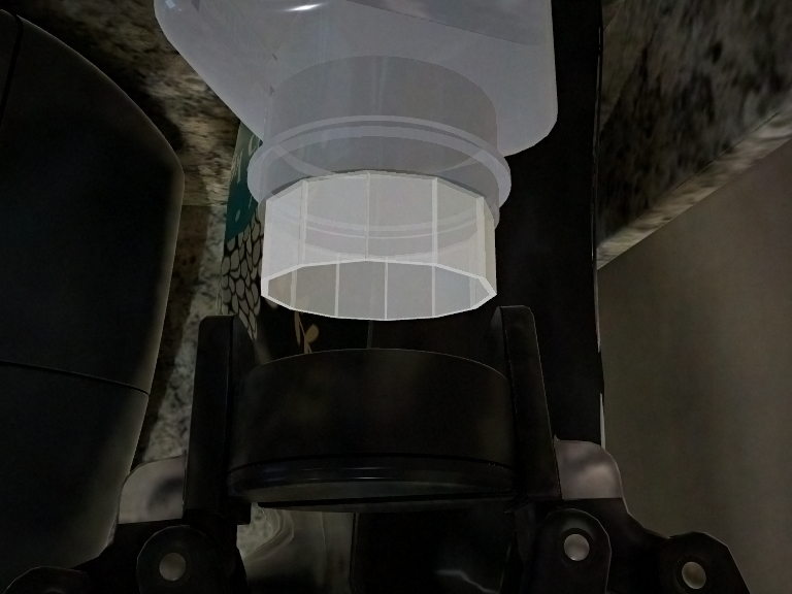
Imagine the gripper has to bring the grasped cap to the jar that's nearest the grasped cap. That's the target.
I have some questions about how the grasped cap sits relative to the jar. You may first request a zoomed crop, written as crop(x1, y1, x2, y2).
crop(90, 134, 550, 594)
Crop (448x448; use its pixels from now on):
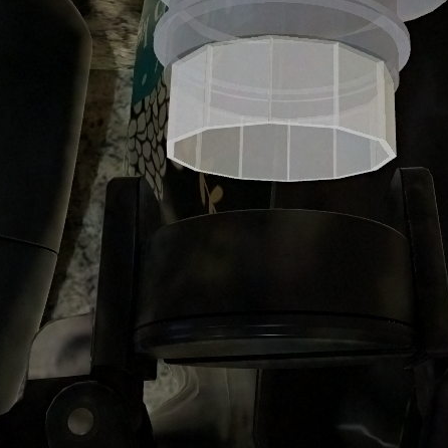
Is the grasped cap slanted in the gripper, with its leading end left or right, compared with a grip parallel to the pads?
Right
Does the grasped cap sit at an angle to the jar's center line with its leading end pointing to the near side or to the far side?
Far side
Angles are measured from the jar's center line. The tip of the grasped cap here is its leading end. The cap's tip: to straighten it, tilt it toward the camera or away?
Toward, by 10°.
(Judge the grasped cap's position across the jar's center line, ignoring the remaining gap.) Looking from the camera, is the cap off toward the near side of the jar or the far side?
Far side
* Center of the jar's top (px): (280, 156)
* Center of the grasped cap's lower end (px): (276, 251)
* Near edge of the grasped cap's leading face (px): (277, 206)
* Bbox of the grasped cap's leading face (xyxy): [142, 206, 408, 280]
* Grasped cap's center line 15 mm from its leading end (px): (276, 327)
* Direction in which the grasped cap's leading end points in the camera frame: [-0.01, -0.91, 0.41]
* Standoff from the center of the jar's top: 19 mm
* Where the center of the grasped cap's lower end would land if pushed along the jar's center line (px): (278, 160)
